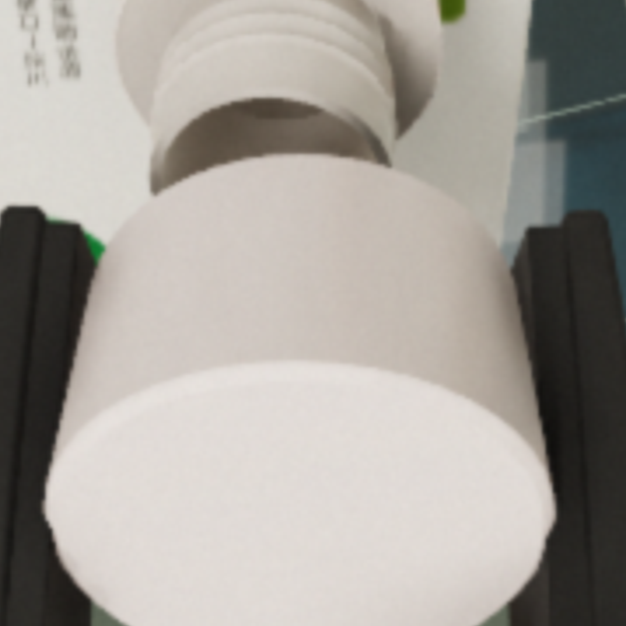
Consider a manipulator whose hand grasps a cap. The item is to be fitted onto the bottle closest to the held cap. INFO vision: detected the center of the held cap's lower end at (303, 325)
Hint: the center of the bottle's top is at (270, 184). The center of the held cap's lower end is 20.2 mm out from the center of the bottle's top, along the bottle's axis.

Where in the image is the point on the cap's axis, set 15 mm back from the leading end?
(300, 442)

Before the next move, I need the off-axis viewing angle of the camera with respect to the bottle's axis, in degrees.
41

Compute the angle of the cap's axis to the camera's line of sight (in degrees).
43

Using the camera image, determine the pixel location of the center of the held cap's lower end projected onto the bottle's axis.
(262, 323)

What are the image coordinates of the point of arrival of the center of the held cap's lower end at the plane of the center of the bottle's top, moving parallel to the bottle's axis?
(306, 185)

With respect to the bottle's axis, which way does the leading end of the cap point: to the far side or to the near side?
far side

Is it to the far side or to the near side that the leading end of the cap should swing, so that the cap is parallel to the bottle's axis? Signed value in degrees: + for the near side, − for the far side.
+5

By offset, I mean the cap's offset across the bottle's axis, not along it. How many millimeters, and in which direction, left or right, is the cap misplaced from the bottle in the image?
3.8 mm, right

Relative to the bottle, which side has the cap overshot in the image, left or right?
Right

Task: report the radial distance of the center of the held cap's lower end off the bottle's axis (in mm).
3.8
